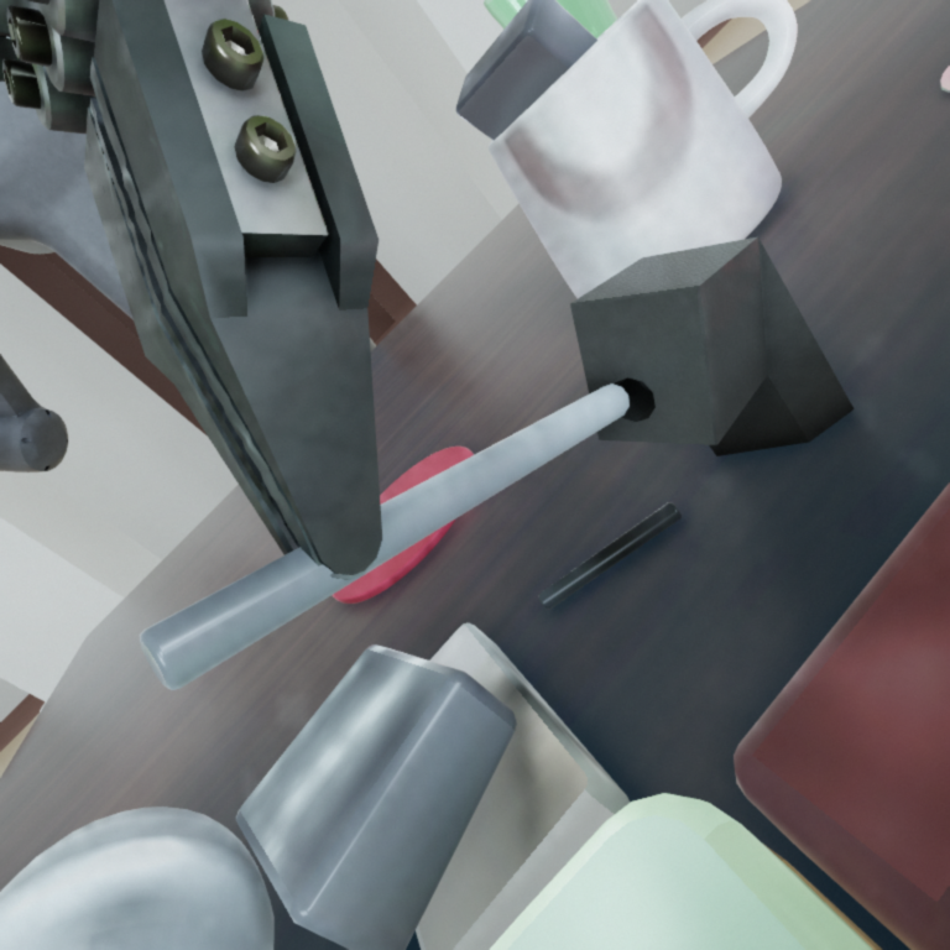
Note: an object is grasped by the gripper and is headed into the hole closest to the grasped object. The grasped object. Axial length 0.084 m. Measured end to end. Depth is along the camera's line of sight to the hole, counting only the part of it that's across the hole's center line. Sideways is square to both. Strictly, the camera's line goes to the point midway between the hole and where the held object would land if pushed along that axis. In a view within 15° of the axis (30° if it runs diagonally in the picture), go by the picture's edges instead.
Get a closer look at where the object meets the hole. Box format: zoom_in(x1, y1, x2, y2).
zoom_in(510, 340, 690, 520)
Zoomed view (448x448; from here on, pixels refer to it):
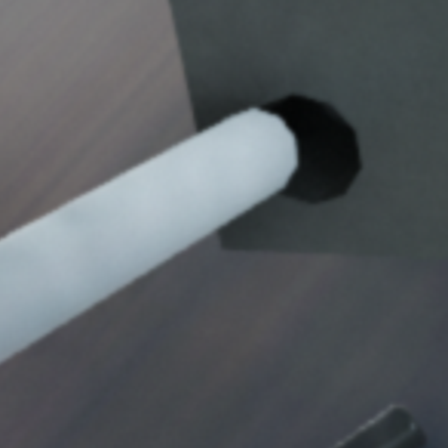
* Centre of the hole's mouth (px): (303, 150)
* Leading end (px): (263, 148)
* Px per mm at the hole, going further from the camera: 11.2
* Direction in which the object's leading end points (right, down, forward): [0.67, -0.38, 0.64]
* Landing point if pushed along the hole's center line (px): (274, 137)
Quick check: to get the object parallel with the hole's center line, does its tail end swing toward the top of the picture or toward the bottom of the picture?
Down
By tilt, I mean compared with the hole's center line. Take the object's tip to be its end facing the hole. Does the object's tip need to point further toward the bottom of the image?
No
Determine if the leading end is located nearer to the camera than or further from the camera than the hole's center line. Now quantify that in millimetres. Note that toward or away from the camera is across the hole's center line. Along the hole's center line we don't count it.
1 mm further
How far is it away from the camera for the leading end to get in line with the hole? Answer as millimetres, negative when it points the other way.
-1
